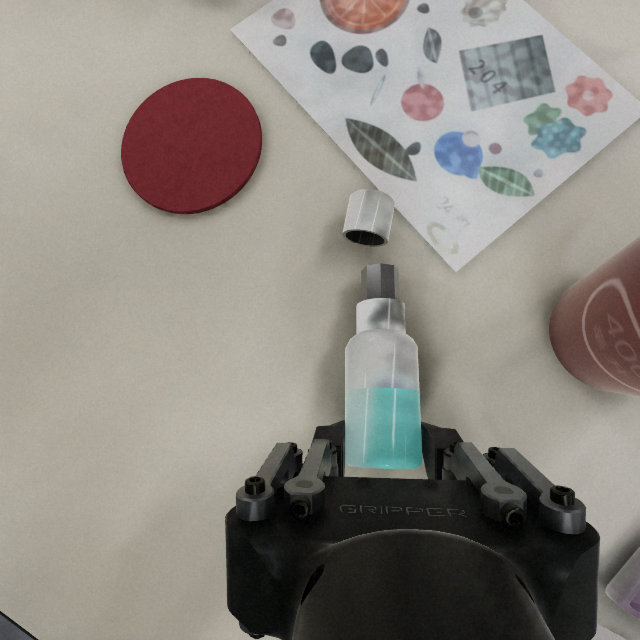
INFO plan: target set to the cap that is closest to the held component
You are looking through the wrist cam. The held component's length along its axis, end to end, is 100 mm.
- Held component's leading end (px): [379, 270]
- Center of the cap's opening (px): [364, 238]
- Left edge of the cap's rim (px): [345, 235]
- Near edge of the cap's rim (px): [365, 231]
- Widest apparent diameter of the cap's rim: 40 px
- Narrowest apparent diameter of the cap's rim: 13 px
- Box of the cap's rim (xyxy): [345, 230, 384, 245]
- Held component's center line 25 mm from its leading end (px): [380, 315]
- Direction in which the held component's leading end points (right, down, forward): [0.02, -0.96, 0.27]
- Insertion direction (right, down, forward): [0.20, -0.97, 0.13]
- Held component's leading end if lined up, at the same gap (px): [359, 265]
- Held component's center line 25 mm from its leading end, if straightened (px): [371, 315]
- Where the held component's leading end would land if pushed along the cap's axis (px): [384, 243]
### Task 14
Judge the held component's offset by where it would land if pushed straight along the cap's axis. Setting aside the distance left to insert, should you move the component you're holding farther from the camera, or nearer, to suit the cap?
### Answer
Nearer
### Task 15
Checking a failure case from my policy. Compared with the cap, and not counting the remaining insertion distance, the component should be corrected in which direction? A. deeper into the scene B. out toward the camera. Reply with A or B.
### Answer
B
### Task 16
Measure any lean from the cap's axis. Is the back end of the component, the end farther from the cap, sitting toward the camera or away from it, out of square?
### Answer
Toward the camera
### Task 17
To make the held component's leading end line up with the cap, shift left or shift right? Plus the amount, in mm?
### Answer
11 mm left
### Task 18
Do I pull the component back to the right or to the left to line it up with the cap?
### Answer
left
